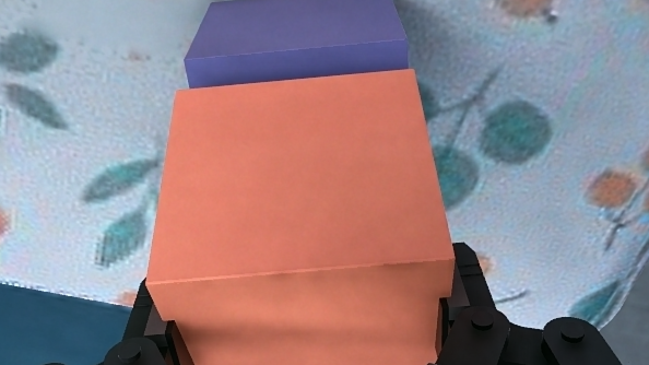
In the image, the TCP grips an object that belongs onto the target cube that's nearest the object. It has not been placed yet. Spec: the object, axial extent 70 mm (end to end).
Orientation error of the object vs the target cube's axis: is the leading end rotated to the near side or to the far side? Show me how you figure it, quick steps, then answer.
If it were straight, the object would be seen about 28° from end-on
It's seen about 44° from end-on
Its back end leans 44 - 28 = 16° to the far side, so its leading end points to the near side
Answer: Near side
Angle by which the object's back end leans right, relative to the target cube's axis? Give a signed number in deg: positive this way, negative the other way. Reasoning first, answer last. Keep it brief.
Leading end at (305, 164)
50 mm back along its center line: (310, 288)
If it were straight, that would be at (305, 251)
The difference has a component of 5.9 px right
At about 3.64 px/mm, that's 5.9 / 3.64 = 1.6 mm
Its back end leans asin(1.6 / 50) = 2° that way, so its leading end points left
Answer: 2
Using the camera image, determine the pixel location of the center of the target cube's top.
(306, 150)
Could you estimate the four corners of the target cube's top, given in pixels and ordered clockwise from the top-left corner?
(182, 58), (408, 37), (412, 229), (221, 245)
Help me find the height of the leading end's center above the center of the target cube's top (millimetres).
10.1 mm
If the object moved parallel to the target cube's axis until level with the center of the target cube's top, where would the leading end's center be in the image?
(306, 151)
